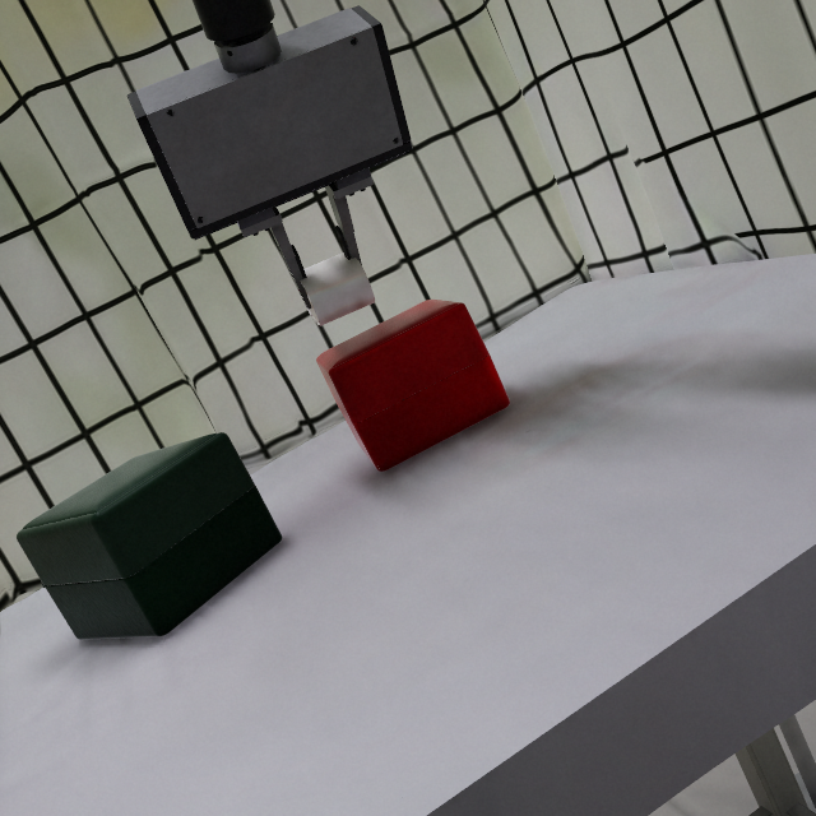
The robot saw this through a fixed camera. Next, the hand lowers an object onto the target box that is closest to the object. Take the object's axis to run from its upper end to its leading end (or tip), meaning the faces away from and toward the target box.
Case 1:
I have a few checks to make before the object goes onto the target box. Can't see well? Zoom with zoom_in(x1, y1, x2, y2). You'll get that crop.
zoom_in(210, 210, 470, 470)
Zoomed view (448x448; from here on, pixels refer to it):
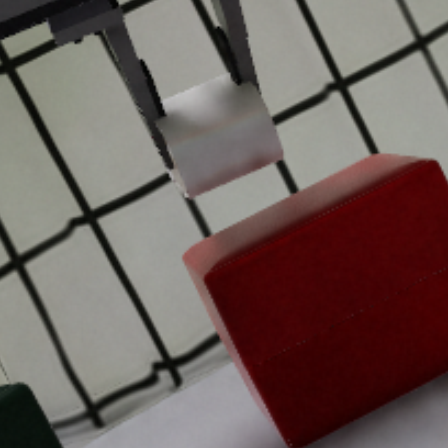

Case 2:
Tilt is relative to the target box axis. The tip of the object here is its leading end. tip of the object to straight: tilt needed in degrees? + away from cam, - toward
-9.1°

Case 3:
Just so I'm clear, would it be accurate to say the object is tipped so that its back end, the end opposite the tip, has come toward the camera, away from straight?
Yes

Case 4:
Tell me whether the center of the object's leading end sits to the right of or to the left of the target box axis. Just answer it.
Left

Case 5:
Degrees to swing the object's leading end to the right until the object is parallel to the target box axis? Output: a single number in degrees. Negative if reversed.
4.5

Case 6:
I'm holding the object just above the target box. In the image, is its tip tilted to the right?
No

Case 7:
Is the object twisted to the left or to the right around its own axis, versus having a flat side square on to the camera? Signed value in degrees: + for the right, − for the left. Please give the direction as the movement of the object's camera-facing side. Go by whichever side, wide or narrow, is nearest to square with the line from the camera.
5.9

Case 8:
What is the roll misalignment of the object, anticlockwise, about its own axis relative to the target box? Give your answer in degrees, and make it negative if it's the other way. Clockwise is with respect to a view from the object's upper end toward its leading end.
0.3

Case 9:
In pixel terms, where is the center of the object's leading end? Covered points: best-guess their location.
(227, 172)

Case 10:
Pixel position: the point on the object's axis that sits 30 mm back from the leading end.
(200, 106)

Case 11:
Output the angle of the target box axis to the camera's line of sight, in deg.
83.3°

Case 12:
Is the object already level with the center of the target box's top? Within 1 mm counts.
No

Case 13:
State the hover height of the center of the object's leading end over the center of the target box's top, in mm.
22.5 mm

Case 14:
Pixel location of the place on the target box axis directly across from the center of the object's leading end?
(273, 153)

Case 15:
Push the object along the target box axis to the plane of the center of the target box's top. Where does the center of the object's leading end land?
(251, 220)

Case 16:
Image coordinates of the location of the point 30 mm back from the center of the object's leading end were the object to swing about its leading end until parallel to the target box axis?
(194, 107)
